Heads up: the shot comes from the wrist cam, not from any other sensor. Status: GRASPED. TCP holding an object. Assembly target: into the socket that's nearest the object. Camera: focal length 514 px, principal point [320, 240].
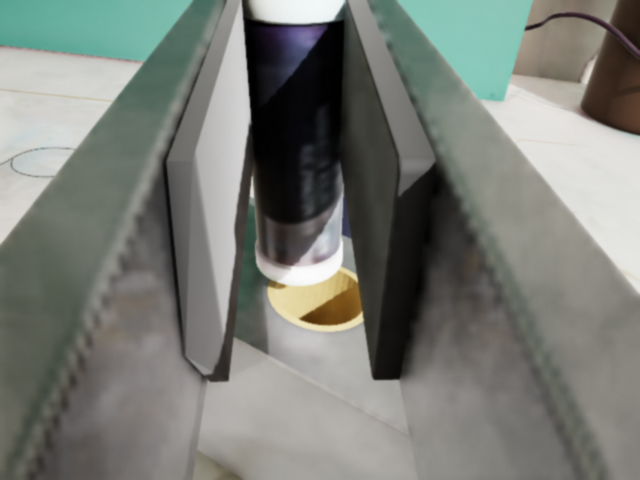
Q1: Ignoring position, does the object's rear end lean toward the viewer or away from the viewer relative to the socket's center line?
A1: Toward
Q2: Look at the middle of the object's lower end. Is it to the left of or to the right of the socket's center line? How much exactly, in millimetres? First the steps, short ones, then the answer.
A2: Bottom at [299, 258], socket at [320, 293]
Gap along the axis ≈ 4.4 mm
Pushed straight in, it lands at [297, 273]
Its miss has a component of 26.2 px to the left
Scale that way ≈ 4.41 px/mm
Offset = 26.2 / 4.41 = 5.9 mm
So: Left, 5.9 mm
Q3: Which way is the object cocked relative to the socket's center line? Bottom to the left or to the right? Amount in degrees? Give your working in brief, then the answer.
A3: Bottom at [299, 258]
50 mm back along its center line: [296, 26]
If it were straight, that would be at [331, 27]
The difference has a component of 33.9 px to the left
At about 5.87 px/mm, that's 33.9 / 5.87 = 5.8 mm
Its rear end leans asin(5.8 / 50) = 7° that way, so its bottom points to the right
So: Right, 7°
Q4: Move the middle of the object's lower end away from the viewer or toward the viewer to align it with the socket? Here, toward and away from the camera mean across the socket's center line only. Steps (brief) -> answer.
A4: Bottom at [299, 258], socket at [320, 293]
Gap along the axis ≈ 4.4 mm
Pushed straight in, it lands at [297, 273]
Its miss has a component of 15.6 px away from the viewer
Scale that way ≈ 2.79 px/mm
Offset = 15.6 / 2.79 = 5.6 mm
So: Toward
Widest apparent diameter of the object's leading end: 86 px
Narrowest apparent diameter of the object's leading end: 54 px
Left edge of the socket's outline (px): [275, 286]
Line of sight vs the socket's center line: 50°
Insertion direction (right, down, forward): [-0.13, 0.82, 0.56]
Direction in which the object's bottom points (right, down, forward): [-0.01, 0.80, 0.59]
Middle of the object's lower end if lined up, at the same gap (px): [323, 278]
